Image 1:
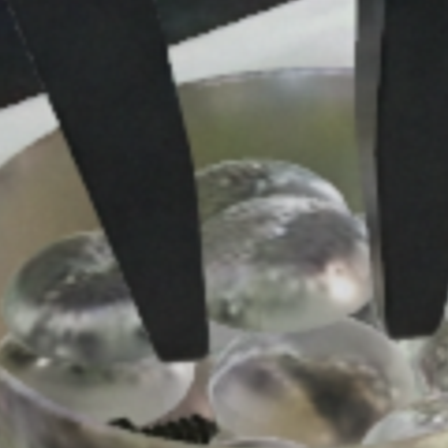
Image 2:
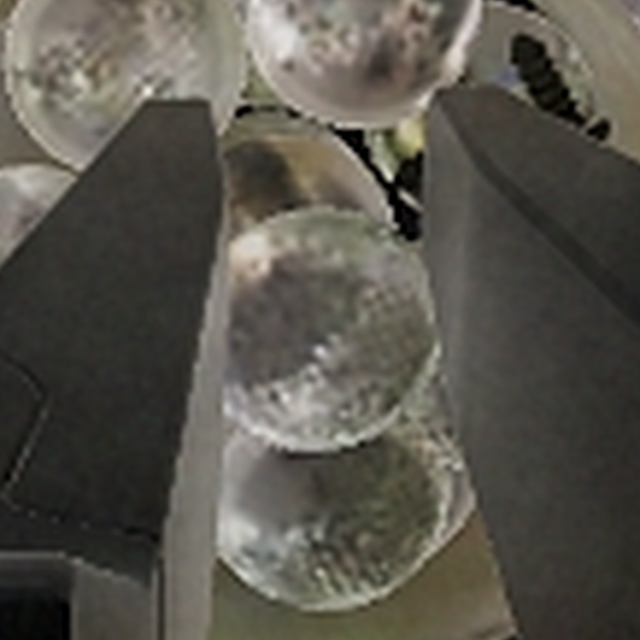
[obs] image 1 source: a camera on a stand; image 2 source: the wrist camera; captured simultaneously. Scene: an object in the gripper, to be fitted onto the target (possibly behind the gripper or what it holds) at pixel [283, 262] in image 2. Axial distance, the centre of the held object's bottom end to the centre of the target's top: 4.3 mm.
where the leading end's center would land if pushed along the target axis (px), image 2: (308, 311)
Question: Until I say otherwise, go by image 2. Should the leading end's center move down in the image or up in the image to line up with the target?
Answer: up
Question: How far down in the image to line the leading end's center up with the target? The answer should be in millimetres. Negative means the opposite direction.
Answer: -3.3
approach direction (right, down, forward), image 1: [0.03, 0.84, 0.55]
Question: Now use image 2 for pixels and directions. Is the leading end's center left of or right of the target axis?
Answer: right
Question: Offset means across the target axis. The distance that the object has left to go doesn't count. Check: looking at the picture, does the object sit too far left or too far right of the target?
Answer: Too far right
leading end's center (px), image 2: (315, 327)
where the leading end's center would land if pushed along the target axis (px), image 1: (284, 325)
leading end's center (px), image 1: (281, 278)
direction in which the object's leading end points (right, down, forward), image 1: [0.04, 0.83, 0.55]
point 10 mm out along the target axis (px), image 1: (304, 235)
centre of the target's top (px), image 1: (309, 347)
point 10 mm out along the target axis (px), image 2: (297, 298)
